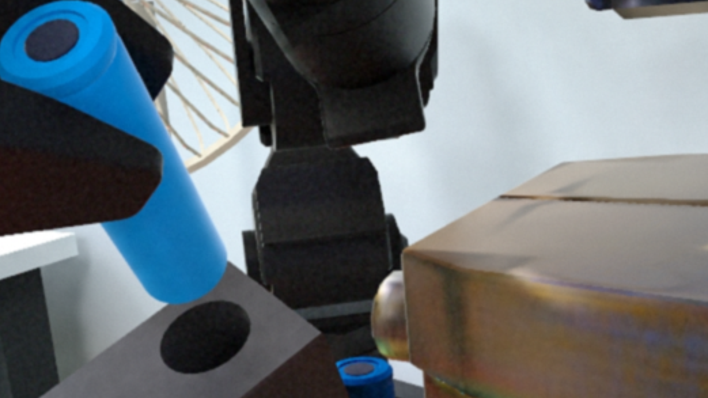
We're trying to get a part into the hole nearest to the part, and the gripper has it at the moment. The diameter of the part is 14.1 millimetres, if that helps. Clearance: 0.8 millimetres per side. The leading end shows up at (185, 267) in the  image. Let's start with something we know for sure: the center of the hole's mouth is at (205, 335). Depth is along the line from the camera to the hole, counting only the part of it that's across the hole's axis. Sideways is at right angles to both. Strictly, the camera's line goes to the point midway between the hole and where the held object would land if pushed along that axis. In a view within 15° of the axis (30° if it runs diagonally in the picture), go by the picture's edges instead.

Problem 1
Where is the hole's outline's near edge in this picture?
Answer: (220, 366)

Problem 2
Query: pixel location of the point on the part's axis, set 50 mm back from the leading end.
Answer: (50, 37)

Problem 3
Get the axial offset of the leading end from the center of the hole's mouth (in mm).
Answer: 14 mm

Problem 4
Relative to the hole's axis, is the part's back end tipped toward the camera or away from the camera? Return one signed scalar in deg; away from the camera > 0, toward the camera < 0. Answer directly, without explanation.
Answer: -15

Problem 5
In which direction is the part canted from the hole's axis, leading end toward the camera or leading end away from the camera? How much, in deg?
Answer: away, 15 degrees

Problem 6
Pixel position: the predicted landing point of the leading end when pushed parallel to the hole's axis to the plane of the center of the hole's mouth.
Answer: (214, 325)

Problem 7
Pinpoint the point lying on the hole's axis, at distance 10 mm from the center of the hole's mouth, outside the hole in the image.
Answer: (183, 294)

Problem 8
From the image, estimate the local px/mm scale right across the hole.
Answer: 6.1

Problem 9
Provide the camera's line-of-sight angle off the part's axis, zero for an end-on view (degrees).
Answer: 37 degrees

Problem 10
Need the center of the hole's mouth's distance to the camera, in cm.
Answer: 15.3 cm

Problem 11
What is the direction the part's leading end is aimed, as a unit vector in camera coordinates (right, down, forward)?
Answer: [0.19, 0.56, 0.81]

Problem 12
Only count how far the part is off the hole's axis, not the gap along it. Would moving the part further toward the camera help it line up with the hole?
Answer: Yes
